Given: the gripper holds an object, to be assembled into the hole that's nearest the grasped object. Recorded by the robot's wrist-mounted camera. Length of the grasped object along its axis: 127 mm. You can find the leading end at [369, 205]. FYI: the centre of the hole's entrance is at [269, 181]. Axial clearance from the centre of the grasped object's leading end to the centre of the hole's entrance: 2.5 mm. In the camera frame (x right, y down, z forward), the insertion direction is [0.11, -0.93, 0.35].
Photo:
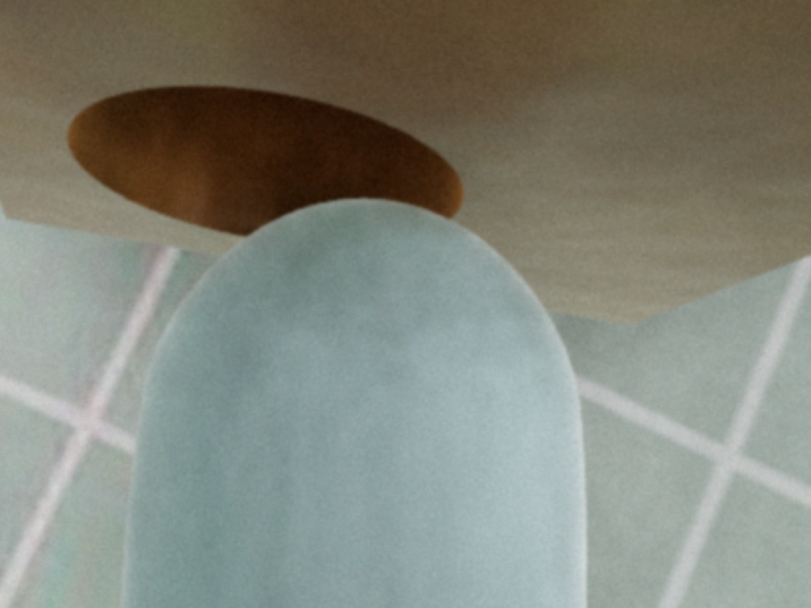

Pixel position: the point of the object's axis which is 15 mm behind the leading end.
[361, 409]
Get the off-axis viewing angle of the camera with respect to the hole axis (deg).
69.8
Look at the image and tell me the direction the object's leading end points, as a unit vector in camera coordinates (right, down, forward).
[0.03, -0.96, 0.28]
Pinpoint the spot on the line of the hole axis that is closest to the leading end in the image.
[264, 210]
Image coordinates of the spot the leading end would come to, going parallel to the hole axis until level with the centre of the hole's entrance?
[373, 174]
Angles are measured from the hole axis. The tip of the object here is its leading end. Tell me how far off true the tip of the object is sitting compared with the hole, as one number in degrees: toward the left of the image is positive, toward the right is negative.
4.7°
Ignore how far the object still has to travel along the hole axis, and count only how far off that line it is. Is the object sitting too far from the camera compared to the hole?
No
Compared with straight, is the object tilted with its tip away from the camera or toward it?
It's tilted with its tip toward the camera.
